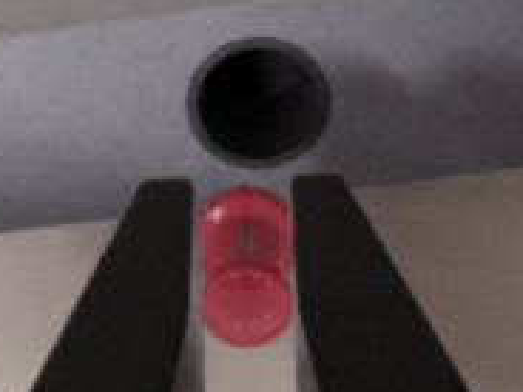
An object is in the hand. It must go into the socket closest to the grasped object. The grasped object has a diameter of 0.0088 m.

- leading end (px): (243, 180)

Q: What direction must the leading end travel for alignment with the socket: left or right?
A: right

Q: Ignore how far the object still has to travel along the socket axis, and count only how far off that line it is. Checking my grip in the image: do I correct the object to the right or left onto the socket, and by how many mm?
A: Right, 1.8 mm
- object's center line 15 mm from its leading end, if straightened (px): (247, 267)
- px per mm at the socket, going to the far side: 9.1
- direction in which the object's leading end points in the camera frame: [0.00, -0.40, 0.92]
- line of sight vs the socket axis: 25°
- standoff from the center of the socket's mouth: 14.7 mm
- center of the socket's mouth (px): (258, 104)
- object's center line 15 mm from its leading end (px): (245, 252)
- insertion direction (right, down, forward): [-0.01, -0.48, 0.88]

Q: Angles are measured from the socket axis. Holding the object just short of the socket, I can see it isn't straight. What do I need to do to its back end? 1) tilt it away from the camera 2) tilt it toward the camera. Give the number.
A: 1

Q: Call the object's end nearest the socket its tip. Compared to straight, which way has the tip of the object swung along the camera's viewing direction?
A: Away from the camera

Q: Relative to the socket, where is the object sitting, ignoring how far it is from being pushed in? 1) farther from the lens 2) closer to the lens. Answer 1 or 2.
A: 1

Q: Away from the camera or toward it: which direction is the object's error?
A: Away from the camera.
